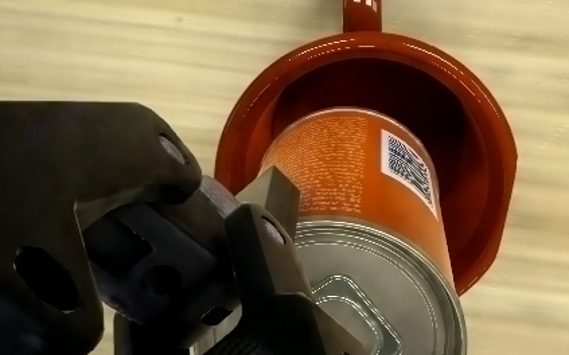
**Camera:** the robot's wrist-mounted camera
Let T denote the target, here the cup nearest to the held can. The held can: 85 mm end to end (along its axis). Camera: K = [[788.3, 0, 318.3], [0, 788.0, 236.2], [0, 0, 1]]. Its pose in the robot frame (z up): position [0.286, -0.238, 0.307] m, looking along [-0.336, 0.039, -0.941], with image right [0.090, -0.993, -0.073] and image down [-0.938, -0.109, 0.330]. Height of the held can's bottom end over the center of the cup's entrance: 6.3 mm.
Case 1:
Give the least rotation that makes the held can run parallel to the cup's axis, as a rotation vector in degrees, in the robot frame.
[0, 4, 0]
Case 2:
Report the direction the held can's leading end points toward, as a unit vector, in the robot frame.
[0.07, 0.00, -1.00]
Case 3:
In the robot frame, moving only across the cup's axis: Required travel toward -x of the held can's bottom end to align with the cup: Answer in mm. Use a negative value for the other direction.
0
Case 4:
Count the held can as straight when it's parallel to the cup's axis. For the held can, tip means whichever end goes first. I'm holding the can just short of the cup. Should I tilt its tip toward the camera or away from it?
Away from the camera.
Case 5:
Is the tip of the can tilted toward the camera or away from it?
toward
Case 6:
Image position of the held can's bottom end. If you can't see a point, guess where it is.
(346, 195)
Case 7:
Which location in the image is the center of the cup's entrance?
(364, 190)
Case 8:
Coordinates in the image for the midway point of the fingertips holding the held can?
(342, 303)
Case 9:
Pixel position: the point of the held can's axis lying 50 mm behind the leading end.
(337, 269)
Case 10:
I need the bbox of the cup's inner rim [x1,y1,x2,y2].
[227, 49, 505, 316]
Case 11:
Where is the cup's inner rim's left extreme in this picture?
(226, 176)
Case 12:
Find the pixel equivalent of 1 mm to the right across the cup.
3.3
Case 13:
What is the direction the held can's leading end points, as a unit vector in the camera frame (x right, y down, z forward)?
[0.07, -0.39, 0.92]
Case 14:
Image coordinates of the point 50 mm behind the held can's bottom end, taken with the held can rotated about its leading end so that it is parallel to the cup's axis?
(338, 255)
